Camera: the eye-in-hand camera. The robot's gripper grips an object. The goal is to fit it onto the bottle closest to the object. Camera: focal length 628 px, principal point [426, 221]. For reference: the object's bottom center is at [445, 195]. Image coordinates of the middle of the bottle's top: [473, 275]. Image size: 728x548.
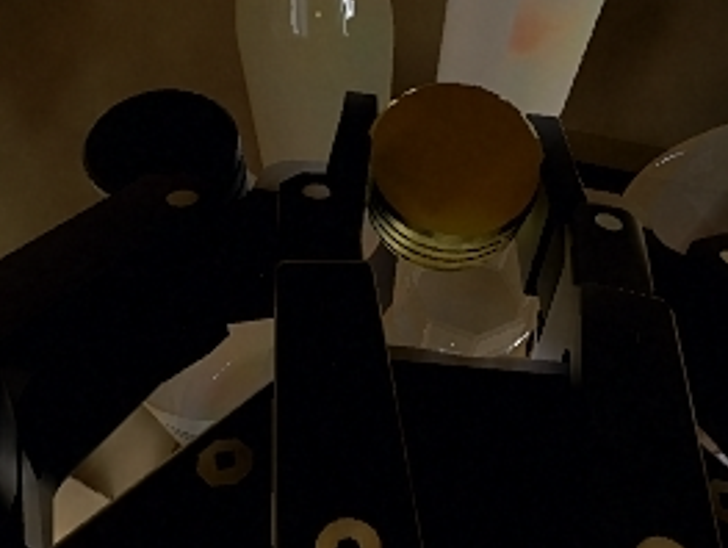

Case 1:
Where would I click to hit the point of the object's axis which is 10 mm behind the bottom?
[451, 174]
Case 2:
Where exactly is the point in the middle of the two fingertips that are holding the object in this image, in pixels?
[446, 144]
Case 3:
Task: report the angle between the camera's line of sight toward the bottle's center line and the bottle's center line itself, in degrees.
30
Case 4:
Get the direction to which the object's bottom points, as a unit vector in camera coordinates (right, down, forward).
[-0.09, 0.38, 0.92]
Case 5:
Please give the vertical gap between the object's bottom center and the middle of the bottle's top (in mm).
6.5
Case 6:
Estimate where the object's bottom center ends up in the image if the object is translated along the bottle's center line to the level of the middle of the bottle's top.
[441, 212]
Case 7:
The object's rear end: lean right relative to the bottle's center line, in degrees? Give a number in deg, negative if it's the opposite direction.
3
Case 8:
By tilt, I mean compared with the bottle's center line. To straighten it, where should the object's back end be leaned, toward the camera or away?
It should be leaned away from the camera.
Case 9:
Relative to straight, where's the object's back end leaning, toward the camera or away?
It's leaning toward the camera.
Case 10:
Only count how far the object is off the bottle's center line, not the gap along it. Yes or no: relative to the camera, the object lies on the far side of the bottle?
Yes
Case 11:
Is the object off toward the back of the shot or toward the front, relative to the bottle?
Toward the back
